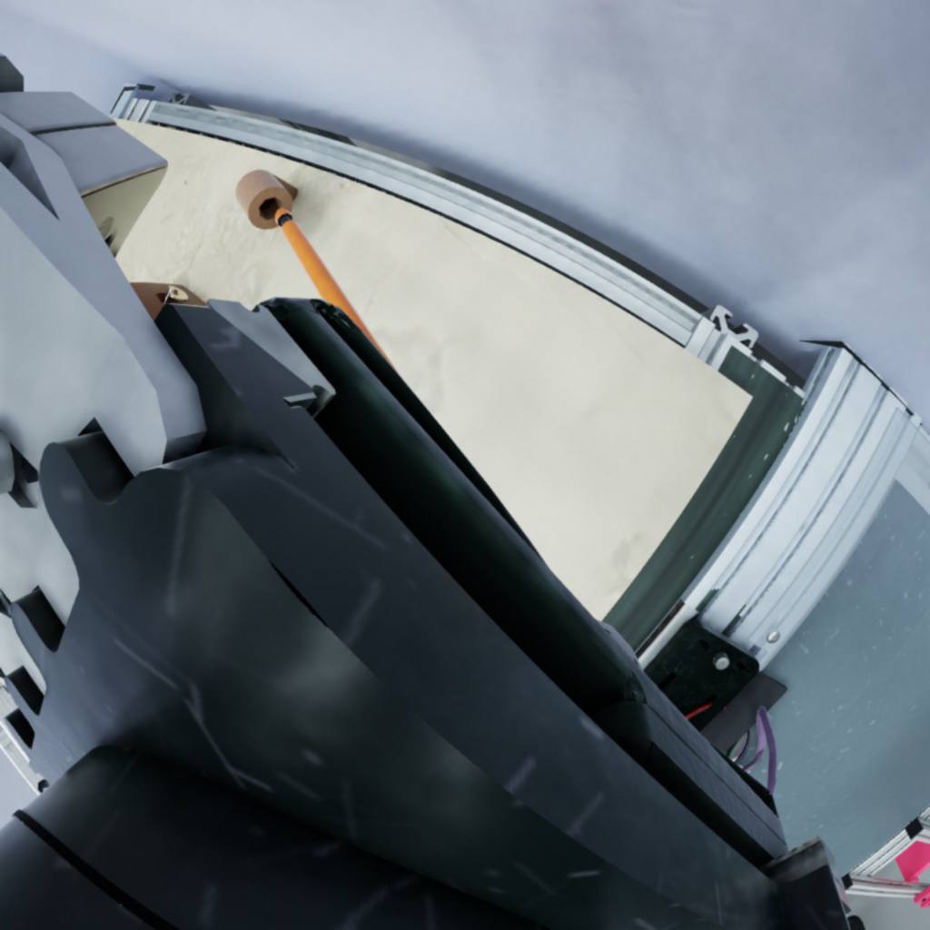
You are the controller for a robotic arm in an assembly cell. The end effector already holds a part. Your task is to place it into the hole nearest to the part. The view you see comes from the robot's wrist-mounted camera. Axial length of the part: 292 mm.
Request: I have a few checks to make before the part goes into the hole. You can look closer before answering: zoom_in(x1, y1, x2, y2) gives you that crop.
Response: zoom_in(230, 180, 330, 280)
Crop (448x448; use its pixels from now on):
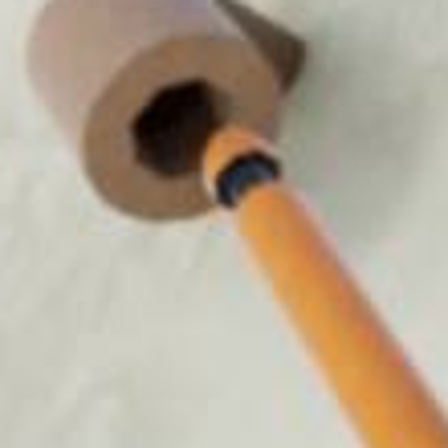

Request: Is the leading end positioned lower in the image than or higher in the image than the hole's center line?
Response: higher

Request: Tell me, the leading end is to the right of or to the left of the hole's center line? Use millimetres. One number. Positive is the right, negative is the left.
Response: 2.5

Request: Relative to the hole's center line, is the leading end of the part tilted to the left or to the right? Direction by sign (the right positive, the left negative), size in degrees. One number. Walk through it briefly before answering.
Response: Leading end at (222, 141)
50 mm back along its center line: (326, 304)
If it were straight, that would be at (343, 297)
The difference has a component of 18.8 px to the left
At about 8.56 px/mm, that's 18.8 / 8.56 = 2.2 mm
Its back end leans asin(2.2 / 50) = 3° that way, so its leading end points to the right
Final answer: 3

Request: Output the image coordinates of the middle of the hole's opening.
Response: (183, 129)

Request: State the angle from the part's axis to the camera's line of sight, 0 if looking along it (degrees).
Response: 28°

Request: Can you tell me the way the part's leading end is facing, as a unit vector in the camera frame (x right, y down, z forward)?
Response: [-0.52, -0.76, 0.40]

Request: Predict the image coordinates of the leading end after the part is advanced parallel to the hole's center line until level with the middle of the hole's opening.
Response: (195, 106)

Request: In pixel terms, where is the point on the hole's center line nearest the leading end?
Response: (210, 164)
